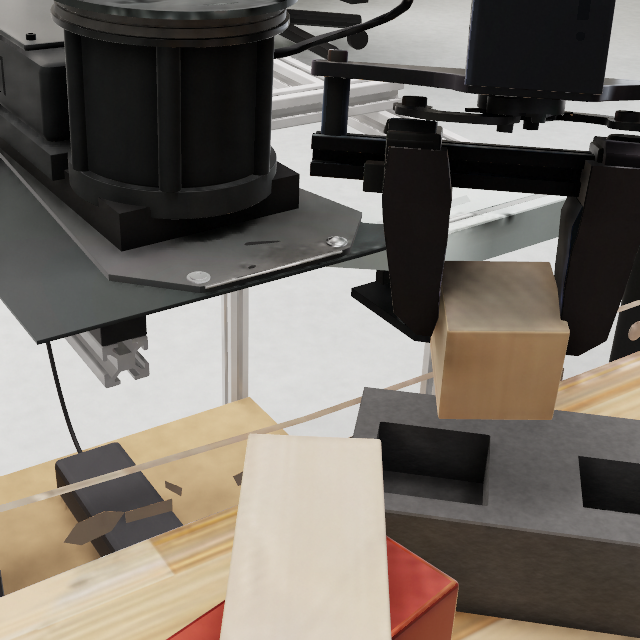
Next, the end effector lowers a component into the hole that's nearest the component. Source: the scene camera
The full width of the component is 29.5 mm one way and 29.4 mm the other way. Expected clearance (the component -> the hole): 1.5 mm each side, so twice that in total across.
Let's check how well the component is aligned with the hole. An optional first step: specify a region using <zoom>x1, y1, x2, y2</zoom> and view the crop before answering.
<zoom>270, 150, 640, 520</zoom>
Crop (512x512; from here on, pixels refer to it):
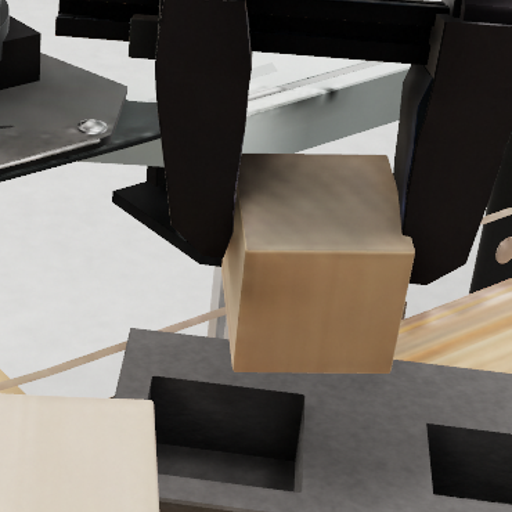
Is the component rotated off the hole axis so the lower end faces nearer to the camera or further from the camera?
Further
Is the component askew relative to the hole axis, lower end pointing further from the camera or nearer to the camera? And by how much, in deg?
Further, 10 deg
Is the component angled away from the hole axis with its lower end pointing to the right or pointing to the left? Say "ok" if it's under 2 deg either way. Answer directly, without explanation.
ok
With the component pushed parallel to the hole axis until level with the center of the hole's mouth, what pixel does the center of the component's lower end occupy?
(287, 430)
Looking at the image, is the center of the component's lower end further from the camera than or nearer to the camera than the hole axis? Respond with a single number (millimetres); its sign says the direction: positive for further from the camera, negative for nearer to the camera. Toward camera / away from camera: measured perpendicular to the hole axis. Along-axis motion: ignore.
3.4
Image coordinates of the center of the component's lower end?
(302, 321)
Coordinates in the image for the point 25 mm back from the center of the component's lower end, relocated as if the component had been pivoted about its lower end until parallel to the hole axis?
(318, 207)
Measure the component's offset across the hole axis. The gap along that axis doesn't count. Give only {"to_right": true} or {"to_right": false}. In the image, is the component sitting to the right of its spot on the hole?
{"to_right": true}
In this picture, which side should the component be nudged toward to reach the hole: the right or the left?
It should be nudged toward the left.
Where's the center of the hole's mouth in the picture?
(222, 430)
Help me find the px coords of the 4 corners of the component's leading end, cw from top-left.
(220, 271), (366, 272), (391, 375), (232, 374)
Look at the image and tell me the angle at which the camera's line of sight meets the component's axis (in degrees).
48 deg
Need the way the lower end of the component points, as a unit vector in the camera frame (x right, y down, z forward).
[0.00, 0.78, 0.63]
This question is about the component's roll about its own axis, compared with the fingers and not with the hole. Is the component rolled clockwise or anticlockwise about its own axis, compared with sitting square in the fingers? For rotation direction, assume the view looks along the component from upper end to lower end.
Anticlockwise
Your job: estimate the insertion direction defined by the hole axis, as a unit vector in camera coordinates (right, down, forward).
[-0.04, 0.87, 0.49]
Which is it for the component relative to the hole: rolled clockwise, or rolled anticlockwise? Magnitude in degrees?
Anticlockwise, 9 deg
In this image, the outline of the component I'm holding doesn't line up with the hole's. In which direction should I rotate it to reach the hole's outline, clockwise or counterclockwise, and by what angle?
Clockwise, 9°.
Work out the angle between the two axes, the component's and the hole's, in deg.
10 deg
